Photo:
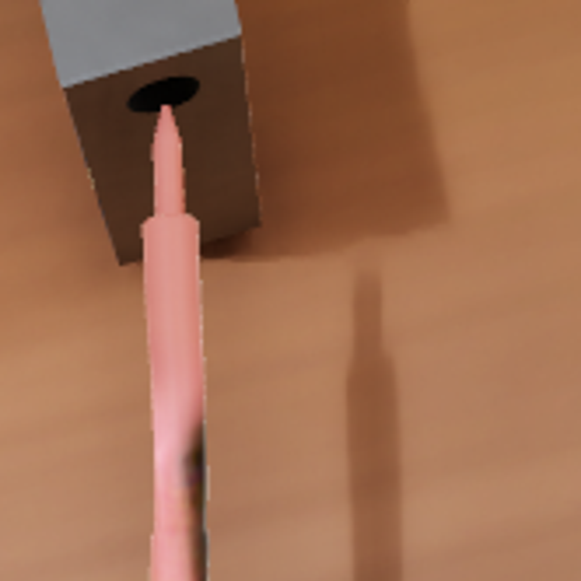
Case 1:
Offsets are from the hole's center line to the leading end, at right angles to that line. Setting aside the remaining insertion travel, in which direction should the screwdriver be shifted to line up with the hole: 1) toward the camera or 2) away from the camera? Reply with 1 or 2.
2
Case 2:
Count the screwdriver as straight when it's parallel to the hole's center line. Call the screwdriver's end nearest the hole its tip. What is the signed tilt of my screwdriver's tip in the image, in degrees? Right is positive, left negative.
10.0°
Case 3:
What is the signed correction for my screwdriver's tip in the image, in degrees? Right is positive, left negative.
-10.0°
